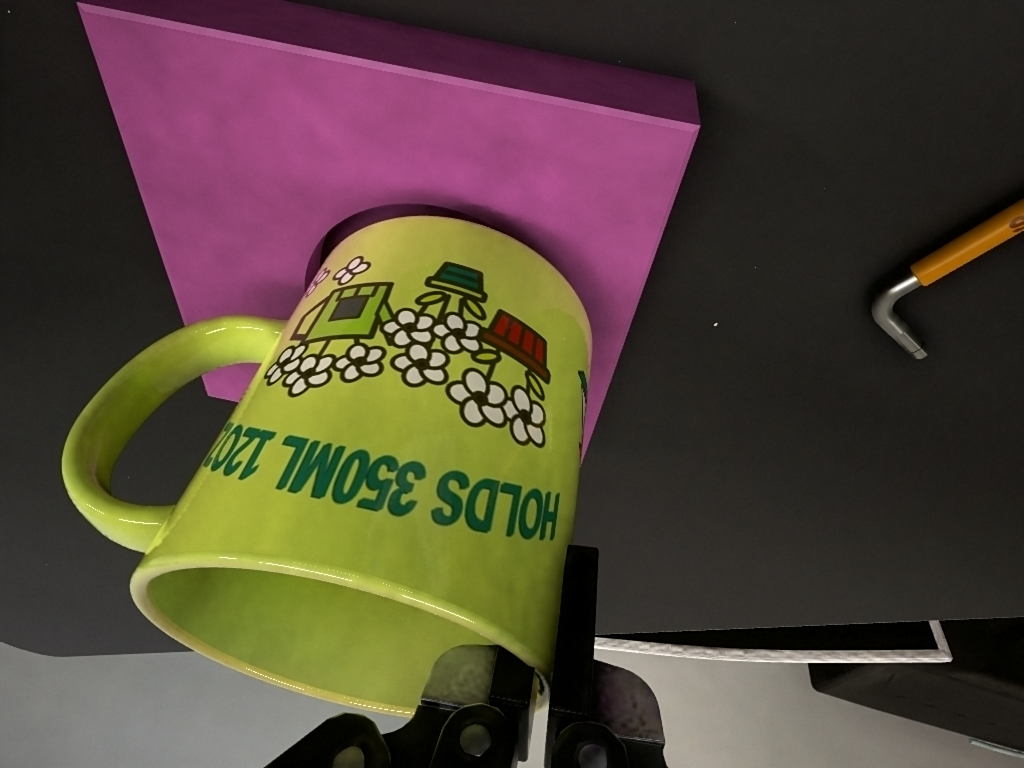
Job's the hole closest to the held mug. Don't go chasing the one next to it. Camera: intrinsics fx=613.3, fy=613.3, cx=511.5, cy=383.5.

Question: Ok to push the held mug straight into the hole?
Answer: No. Tilt the held mug's rear end 4 degrees closer to the camera, pivoting on its leading end. Move the held mug 6 mm left and 8 mm farther from the camera. Then guide it straight in.
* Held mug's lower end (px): (453,332)
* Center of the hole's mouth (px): (434,325)
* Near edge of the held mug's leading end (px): (495,226)
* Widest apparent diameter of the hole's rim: 272 px
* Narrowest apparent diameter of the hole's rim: 200 px
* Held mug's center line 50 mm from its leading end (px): (408,470)
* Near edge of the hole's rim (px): (473,216)
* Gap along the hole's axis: 8 mm
